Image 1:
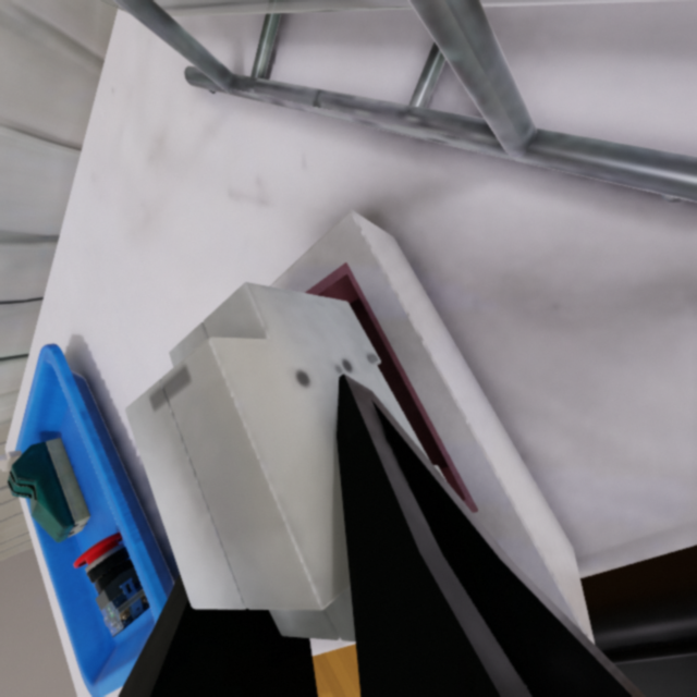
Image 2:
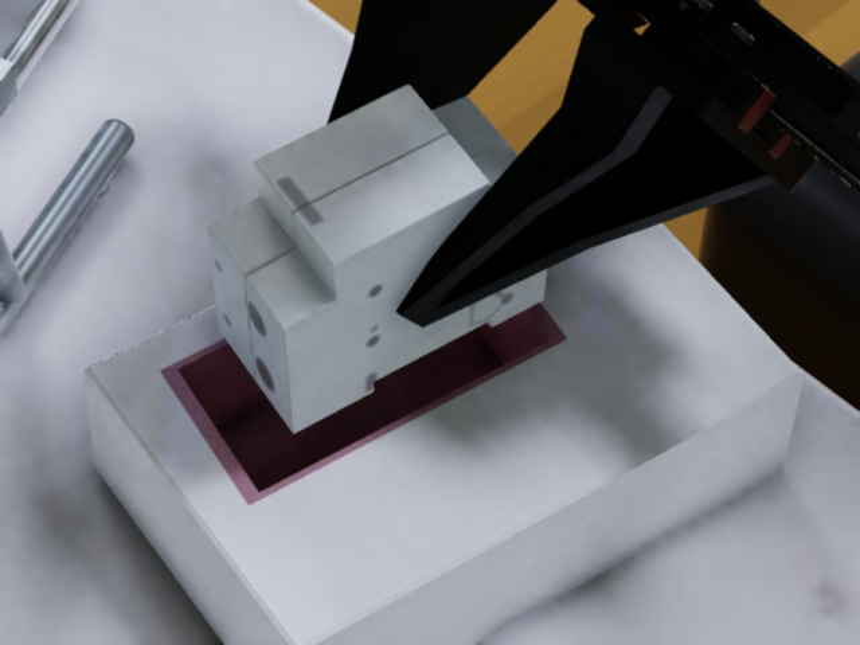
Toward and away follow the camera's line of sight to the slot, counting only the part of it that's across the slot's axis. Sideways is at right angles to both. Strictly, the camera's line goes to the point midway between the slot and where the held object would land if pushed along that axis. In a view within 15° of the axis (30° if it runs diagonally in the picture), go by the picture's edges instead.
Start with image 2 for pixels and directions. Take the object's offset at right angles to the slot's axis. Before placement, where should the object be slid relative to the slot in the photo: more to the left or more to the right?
It should be slid more to the left.
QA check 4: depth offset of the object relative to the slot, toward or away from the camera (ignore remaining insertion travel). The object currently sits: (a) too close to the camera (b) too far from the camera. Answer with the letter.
b
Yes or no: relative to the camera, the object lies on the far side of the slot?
Yes
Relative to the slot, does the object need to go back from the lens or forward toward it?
Forward toward the lens, 5.5 mm.
